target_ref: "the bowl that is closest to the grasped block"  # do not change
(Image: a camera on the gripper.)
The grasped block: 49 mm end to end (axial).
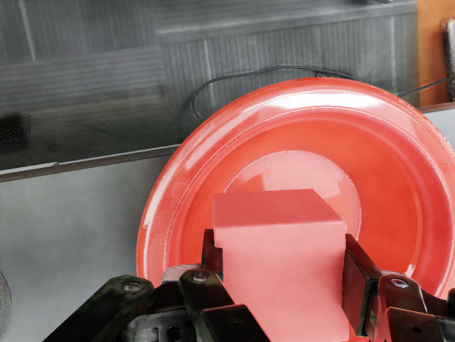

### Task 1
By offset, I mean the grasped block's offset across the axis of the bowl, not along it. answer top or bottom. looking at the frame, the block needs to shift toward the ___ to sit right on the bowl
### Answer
bottom
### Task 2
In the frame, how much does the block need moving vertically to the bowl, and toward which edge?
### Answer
16 mm, toward the bottom edge
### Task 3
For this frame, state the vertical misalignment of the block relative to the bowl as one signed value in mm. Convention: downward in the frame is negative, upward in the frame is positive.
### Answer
+16 mm
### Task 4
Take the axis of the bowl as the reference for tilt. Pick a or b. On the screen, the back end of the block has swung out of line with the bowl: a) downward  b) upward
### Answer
b
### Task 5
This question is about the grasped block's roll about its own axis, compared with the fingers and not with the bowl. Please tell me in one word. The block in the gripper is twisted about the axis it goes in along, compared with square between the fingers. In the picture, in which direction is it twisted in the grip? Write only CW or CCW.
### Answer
CCW
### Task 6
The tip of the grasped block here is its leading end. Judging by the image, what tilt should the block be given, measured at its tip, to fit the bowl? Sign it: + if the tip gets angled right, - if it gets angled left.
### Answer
-6°
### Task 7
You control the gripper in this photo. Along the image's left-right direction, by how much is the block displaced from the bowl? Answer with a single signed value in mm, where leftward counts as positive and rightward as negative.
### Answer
+28 mm
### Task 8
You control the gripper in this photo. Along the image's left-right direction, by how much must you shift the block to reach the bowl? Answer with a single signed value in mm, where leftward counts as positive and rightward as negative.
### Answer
-28 mm
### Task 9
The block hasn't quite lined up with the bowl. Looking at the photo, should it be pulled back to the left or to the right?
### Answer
It should be pulled back to the right.
